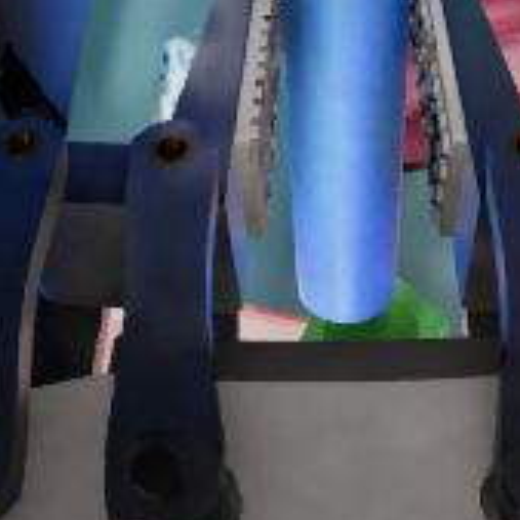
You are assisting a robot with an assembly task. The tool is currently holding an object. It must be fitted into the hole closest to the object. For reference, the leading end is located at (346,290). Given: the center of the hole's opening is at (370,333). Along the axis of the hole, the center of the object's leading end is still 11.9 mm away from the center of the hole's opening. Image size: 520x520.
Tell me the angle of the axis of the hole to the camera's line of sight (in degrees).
36.9°
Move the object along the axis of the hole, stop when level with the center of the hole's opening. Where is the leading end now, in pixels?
(354,317)
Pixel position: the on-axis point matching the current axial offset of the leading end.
(363,306)
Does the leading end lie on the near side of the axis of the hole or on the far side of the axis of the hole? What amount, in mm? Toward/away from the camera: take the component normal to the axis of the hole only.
far side, 6.5 mm
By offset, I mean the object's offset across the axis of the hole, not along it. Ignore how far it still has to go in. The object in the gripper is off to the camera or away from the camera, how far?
Away from the camera, 6.5 mm.
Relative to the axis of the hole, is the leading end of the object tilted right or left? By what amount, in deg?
left, 9.3°
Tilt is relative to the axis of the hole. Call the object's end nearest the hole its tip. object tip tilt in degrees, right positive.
-9.3
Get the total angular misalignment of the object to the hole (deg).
9.5°
